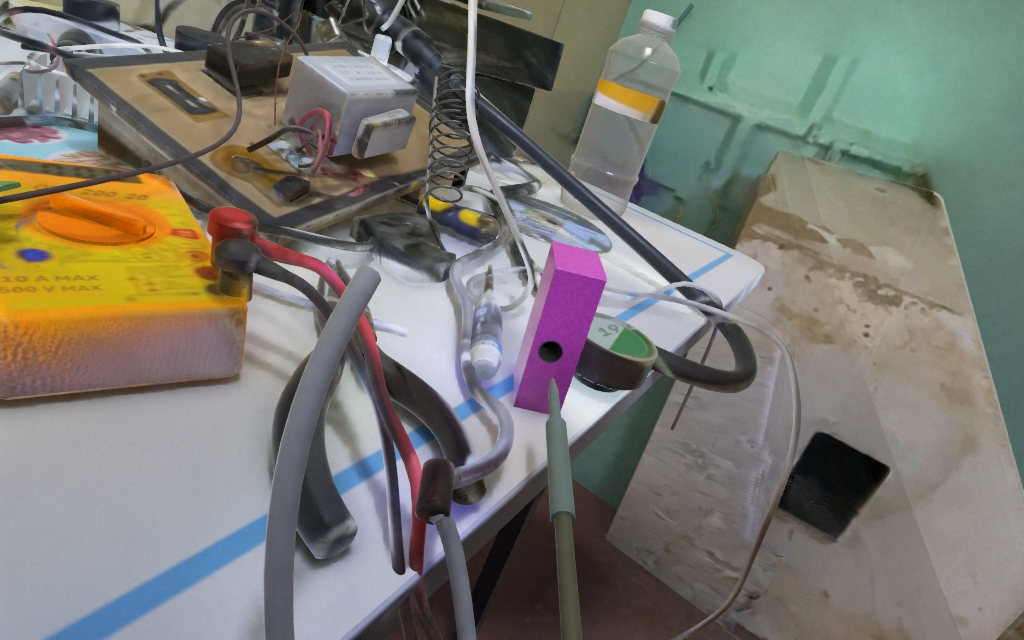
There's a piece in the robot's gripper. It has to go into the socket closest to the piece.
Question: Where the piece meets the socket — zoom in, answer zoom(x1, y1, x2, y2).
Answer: zoom(490, 330, 600, 440)
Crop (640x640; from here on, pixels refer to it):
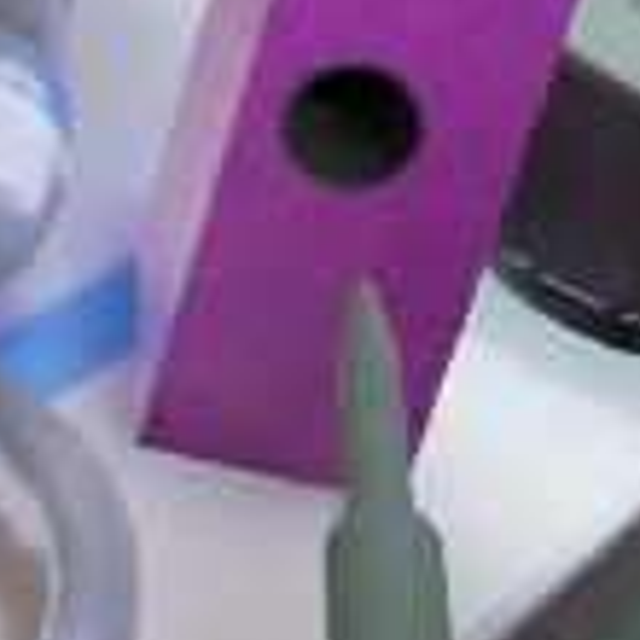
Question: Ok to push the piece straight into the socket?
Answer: No. Swing the piece's back end 4° towards the camera, pivoting on its leading end. Then guide it straight in.
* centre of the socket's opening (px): [352, 127]
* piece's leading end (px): [363, 287]
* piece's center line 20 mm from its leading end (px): [377, 476]
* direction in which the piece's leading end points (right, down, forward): [0.02, -0.50, 0.87]
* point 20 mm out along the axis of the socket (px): [365, 270]
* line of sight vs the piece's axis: 36°
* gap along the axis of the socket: 22.2 mm
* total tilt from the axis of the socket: 4°
